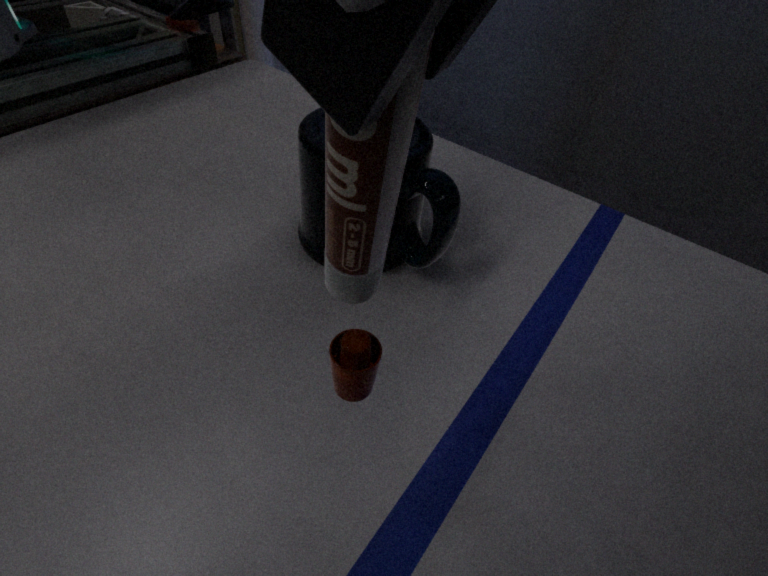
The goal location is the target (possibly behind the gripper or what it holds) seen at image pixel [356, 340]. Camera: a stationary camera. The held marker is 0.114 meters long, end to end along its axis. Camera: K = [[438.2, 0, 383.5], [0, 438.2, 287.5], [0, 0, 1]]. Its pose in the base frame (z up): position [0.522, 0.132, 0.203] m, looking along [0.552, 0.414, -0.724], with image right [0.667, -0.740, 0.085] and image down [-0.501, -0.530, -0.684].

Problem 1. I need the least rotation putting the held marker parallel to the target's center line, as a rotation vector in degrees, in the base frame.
[-11, 9, 0]
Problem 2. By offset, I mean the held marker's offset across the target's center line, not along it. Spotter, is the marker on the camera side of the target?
No
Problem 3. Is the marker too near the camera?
No
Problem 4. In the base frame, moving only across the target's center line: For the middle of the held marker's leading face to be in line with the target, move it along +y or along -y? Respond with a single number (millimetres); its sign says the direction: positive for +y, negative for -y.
-8.2
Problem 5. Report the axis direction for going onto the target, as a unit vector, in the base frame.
[0.00, 0.00, -1.00]
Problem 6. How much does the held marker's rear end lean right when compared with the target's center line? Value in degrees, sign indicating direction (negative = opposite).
2
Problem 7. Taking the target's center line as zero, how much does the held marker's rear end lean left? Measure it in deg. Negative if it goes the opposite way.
-2
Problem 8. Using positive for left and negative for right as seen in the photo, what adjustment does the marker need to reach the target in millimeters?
-2.4 mm
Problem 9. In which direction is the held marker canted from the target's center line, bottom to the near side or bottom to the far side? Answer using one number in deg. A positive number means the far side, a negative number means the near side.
14
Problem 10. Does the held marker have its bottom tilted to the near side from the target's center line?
no
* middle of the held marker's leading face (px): (352, 279)
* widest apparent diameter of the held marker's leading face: 55 px
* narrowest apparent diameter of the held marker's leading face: 47 px
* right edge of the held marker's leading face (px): (379, 281)
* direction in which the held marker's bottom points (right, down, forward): [-0.12, 0.48, 0.87]
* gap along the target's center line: 19.0 mm
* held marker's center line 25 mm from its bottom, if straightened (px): (355, 216)
